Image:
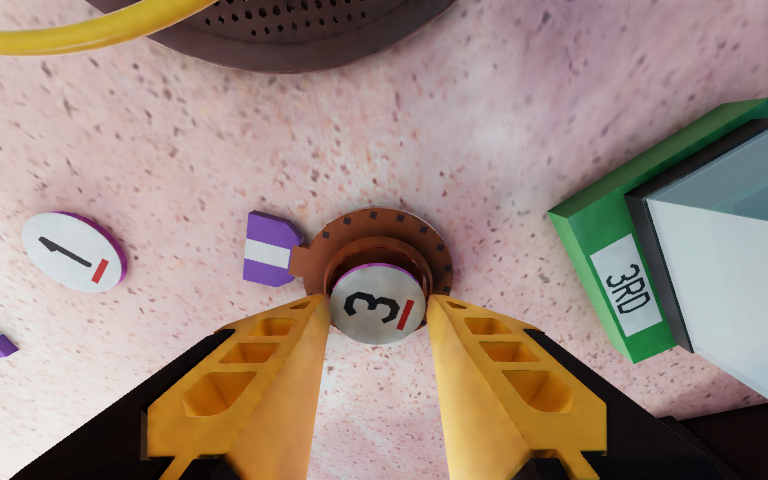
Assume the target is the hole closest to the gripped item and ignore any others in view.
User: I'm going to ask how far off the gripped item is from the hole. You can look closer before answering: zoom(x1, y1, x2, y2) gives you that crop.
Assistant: zoom(330, 230, 520, 420)
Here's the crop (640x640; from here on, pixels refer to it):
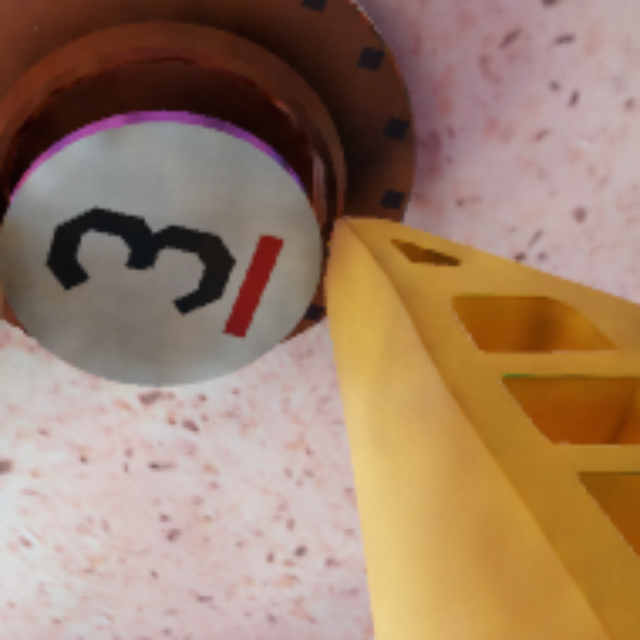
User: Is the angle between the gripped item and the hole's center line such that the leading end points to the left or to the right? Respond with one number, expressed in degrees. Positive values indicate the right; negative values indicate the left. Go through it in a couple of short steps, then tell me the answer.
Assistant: Leading end at (160, 248)
10 mm back along its center line: (160, 303)
If it were straight, that would be at (159, 303)
The difference has a component of 1.0 px to the right
At about 8.67 px/mm, that's 1.0 / 8.67 = 0.1 mm
Its back end leans asin(0.1 / 10) = 1° that way, so its leading end points to the left
Final answer: -1
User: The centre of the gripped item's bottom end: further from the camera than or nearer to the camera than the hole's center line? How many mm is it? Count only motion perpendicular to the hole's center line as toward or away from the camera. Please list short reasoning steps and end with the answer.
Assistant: Leading end at (160, 248), hole at (162, 207)
Gap along the axis ≈ 4.9 mm
Pushed straight in, it lands at (161, 225)
Its miss has a component of 17.8 px further from the camera
Scale that way ≈ 6.34 px/mm
Offset = 17.8 / 6.34 = 2.8 mm
Final answer: 2.8 mm further
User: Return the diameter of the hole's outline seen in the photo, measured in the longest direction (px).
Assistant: 321
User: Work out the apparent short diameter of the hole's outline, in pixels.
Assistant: 270
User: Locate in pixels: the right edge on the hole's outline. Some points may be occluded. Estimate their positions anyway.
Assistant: (323, 211)
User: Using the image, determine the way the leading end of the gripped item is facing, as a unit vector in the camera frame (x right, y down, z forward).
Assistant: [-0.02, -0.37, 0.93]
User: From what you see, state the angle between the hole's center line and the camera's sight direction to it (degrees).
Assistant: 34
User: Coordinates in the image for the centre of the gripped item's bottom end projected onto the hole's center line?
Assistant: (161, 230)
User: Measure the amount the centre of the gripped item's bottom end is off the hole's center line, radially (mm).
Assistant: 2.8
